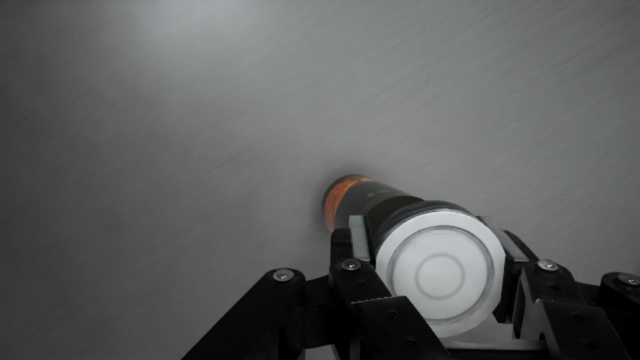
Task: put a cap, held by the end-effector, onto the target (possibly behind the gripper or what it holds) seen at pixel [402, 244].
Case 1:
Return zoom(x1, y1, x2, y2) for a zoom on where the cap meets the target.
zoom(290, 100, 550, 360)
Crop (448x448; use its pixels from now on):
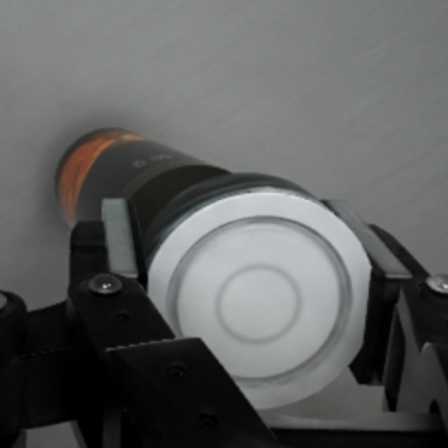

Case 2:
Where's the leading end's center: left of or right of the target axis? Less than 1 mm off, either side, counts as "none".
left

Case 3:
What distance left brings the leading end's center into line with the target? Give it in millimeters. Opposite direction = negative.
-4

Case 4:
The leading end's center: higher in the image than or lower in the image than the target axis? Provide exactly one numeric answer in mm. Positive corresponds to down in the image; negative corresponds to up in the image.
-5

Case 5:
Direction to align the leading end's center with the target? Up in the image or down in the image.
down

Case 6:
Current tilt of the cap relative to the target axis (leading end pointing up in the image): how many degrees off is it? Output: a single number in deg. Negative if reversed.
6

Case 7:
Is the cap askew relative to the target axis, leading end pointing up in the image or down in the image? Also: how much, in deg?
6° up

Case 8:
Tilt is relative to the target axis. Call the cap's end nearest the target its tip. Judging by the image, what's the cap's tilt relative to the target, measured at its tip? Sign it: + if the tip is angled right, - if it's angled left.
9°

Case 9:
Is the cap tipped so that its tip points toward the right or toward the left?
Its tip points toward the right.

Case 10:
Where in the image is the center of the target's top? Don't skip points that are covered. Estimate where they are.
(193, 248)

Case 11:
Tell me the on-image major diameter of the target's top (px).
170

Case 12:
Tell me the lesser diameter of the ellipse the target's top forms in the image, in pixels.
157

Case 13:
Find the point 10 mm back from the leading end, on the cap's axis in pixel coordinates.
(254, 298)

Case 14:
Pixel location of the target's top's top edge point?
(195, 164)

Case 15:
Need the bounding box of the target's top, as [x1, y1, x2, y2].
[111, 165, 273, 329]

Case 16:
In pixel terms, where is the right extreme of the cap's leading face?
(347, 277)

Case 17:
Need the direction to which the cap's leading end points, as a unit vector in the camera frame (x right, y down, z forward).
[0.00, -0.22, 0.98]

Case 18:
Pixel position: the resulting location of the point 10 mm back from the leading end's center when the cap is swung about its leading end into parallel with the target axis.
(263, 292)

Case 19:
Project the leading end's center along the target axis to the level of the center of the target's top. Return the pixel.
(179, 229)
